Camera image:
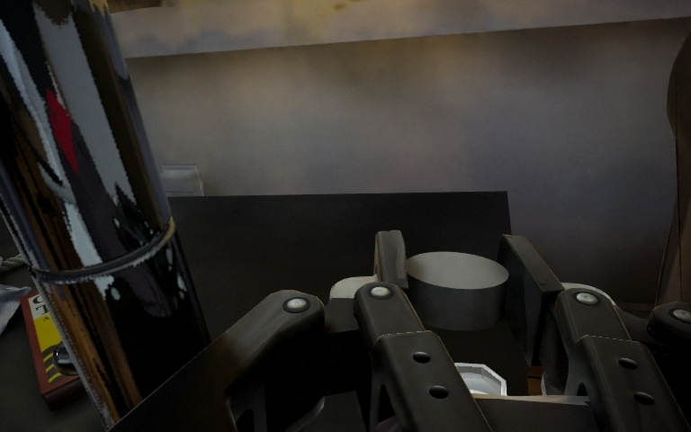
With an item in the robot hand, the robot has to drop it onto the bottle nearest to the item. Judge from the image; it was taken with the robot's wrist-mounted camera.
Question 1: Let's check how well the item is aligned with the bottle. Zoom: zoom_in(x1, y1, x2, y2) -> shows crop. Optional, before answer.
zoom_in(390, 182, 640, 432)
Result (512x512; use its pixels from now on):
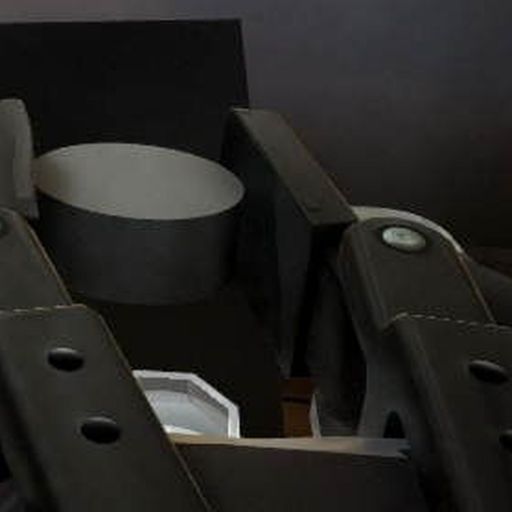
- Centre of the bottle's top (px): (162, 424)
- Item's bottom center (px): (128, 256)
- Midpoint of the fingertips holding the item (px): (120, 163)
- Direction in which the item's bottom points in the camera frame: [-0.02, 0.96, 0.27]
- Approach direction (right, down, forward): [0.12, 0.87, 0.48]
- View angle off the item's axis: 65.8°
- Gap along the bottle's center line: 33.7 mm
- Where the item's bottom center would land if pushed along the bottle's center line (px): (134, 424)
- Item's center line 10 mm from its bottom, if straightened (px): (126, 199)
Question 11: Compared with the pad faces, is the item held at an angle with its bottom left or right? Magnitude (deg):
0.1° left
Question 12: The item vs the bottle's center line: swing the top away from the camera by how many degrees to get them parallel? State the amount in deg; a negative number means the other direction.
-14.9
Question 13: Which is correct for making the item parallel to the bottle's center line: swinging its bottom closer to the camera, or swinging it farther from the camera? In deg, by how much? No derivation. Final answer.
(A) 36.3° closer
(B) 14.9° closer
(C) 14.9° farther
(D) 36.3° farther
C
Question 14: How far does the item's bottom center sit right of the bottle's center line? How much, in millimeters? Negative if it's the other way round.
-4.4
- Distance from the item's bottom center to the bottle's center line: 4.4 mm
